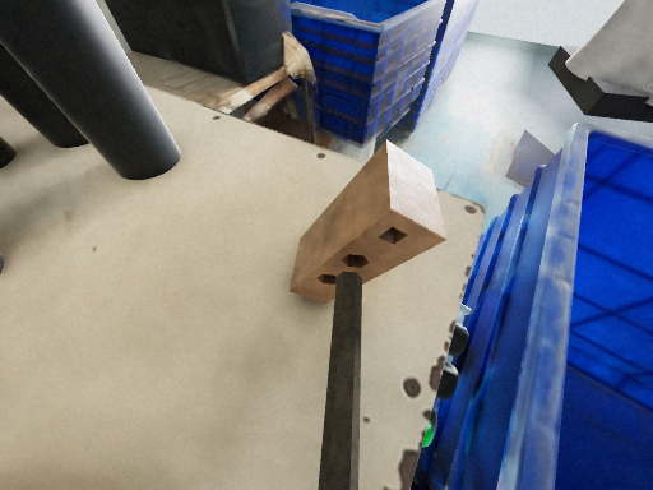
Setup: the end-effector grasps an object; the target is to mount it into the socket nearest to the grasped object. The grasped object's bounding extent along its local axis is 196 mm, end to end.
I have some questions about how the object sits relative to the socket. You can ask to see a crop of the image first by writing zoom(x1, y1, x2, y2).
zoom(270, 220, 420, 370)
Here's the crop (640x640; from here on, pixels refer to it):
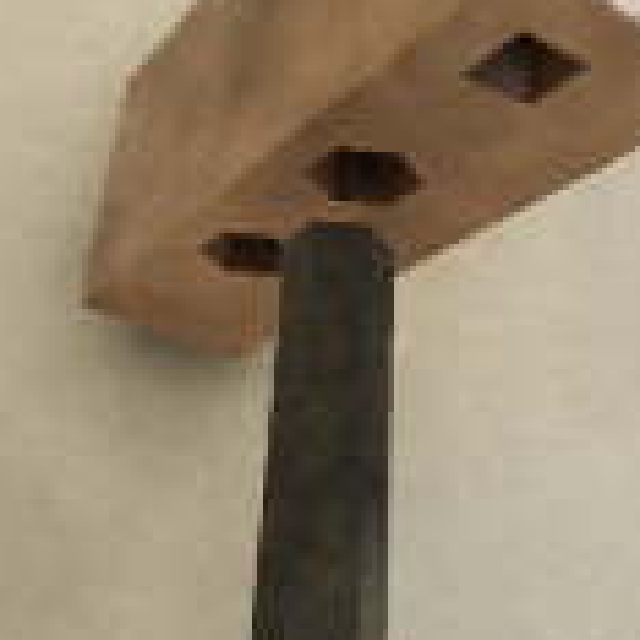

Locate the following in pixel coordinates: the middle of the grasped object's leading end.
(339, 245)

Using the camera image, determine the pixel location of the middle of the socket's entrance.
(364, 177)

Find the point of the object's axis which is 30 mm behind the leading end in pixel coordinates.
(320, 594)

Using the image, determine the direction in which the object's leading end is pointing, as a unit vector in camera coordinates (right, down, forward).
[0.10, -0.81, 0.57]

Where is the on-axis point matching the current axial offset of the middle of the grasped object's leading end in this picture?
(358, 285)

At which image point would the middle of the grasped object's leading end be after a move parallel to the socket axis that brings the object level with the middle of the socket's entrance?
(346, 134)

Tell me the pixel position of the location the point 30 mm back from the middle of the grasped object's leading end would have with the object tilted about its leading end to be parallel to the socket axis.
(317, 595)

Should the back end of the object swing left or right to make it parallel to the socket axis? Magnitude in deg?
left, 0.5 degrees

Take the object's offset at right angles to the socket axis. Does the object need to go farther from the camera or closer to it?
Farther from the camera, by 8 mm.

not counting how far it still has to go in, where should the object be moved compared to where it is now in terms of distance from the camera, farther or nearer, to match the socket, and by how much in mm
farther, 8 mm
